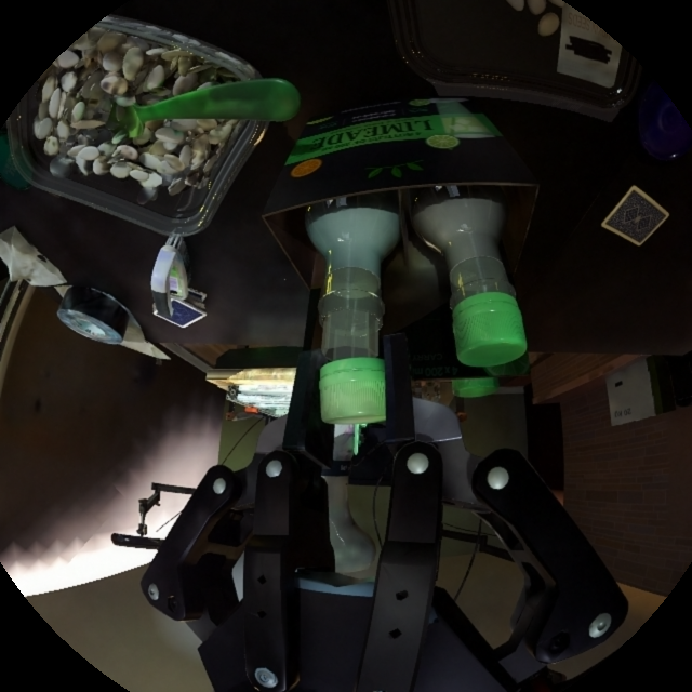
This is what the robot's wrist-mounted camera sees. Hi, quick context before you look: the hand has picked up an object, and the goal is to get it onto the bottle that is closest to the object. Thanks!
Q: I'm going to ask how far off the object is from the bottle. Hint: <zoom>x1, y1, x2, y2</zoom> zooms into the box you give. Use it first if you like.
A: <zoom>290, 310, 430, 450</zoom>
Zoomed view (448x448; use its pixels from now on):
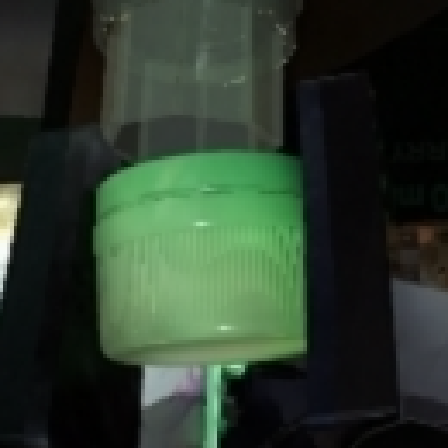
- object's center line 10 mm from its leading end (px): (217, 280)
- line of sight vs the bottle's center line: 69°
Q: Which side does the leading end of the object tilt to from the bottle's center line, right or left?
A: left
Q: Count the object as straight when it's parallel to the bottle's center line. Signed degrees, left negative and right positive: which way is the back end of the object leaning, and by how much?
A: +6°
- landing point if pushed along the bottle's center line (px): (213, 140)
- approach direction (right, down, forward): [0.05, -0.92, 0.38]
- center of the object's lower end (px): (211, 189)
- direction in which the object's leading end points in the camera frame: [-0.05, -0.93, 0.37]
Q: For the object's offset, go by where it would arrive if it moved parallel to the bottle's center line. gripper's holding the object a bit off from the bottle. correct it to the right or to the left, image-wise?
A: to the left
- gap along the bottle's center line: 5.6 mm
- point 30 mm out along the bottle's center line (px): (176, 417)
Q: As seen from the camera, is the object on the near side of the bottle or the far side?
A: near
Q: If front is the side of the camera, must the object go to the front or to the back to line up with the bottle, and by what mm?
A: To the back, 1.8 mm.
